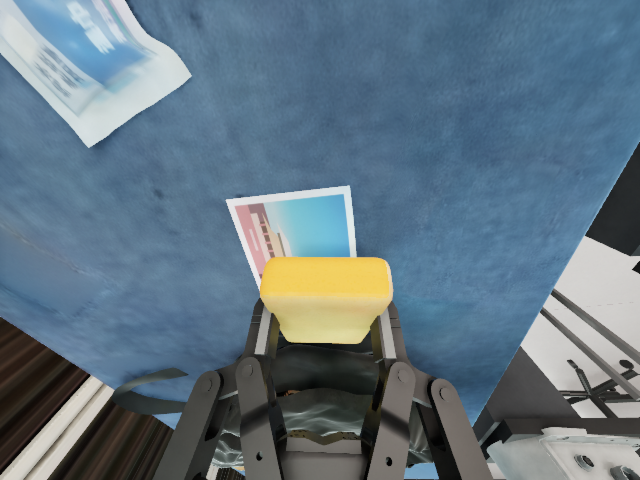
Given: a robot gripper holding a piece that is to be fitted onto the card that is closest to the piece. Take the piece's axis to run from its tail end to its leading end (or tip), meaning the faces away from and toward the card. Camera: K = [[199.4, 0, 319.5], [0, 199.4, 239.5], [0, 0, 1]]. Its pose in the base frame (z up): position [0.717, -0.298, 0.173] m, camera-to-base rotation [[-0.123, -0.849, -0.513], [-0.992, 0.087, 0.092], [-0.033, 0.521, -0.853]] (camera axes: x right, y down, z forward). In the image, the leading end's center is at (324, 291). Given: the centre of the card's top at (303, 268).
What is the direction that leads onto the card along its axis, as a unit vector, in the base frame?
[0.00, 0.00, -1.00]
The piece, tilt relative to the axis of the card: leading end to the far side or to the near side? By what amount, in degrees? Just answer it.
21° to the near side
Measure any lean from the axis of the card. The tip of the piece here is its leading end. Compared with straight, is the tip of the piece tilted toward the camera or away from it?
The tip is tilted 21° toward the camera.
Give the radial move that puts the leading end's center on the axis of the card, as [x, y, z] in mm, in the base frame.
[3.1, 19.2, 0.0]
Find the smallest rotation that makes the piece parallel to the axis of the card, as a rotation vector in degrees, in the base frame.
[2, 21, 0]
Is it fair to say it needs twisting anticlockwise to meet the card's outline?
Yes
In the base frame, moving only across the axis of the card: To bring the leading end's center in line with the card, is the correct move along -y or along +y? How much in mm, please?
19.2 mm +y
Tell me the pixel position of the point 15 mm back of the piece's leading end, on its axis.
(324, 311)
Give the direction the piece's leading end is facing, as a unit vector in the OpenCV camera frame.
[0.02, -0.79, 0.61]
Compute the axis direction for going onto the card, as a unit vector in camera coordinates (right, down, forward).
[0.03, -0.52, 0.85]
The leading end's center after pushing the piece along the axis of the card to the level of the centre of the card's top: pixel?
(325, 269)
